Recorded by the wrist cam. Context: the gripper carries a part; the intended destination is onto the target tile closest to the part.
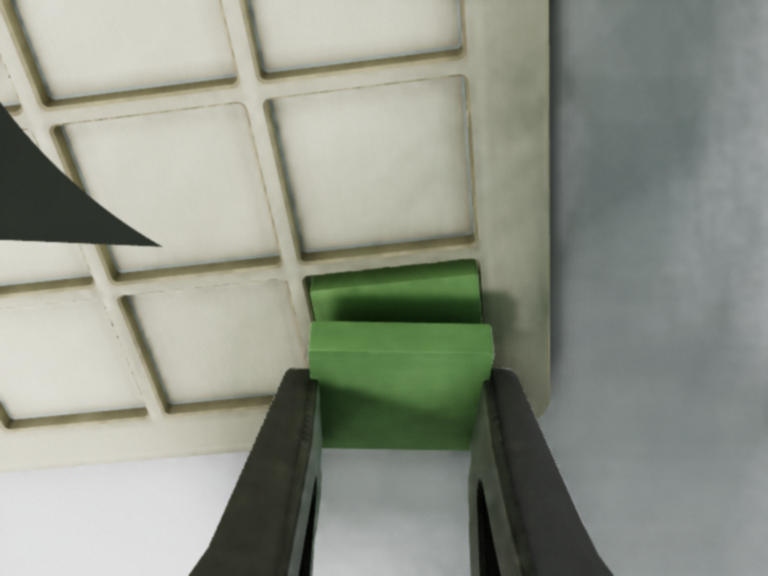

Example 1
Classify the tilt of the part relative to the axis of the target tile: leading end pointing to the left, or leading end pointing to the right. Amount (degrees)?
right, 1°
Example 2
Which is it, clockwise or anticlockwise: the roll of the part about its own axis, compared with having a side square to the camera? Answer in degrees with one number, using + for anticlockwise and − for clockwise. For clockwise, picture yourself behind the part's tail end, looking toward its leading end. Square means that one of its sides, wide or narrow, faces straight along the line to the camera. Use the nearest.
-2
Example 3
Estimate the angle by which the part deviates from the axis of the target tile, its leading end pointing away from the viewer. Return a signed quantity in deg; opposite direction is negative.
-11
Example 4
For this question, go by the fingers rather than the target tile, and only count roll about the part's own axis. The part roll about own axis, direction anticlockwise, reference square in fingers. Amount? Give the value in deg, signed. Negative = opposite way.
1
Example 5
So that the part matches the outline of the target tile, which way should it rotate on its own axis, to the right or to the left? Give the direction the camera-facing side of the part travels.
left
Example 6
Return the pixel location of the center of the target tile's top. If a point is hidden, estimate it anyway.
[402, 347]
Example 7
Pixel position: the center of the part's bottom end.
[398, 375]
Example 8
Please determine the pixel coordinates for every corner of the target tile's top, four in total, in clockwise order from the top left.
[307, 291], [479, 273], [487, 397], [335, 411]
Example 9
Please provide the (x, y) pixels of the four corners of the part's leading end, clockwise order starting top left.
[310, 319], [491, 323], [473, 422], [318, 420]
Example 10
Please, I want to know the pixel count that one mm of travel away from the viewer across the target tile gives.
4.8
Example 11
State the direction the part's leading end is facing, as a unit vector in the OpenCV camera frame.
[0.01, -0.74, 0.67]
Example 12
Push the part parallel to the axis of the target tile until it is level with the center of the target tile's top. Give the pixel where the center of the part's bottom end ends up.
[397, 346]
